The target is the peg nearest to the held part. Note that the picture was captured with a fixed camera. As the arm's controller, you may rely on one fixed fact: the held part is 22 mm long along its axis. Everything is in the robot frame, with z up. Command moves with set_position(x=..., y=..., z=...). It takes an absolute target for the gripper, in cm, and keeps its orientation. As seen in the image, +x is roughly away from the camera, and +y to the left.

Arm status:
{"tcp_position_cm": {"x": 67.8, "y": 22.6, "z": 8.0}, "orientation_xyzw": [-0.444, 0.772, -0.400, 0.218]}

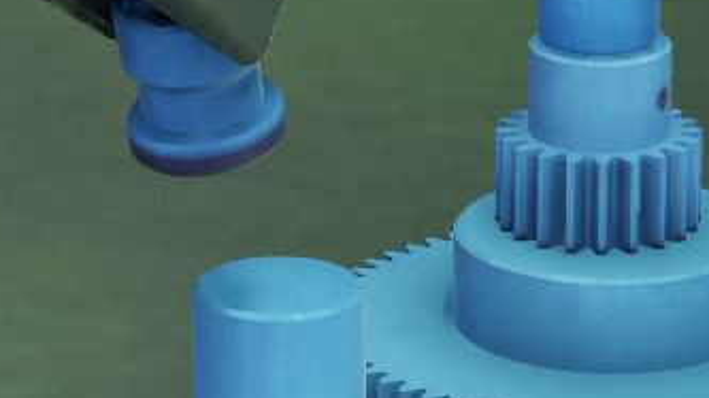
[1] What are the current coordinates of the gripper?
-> {"x": 67.8, "y": 22.6, "z": 8.0}
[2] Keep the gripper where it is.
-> set_position(x=67.8, y=22.6, z=8.0)
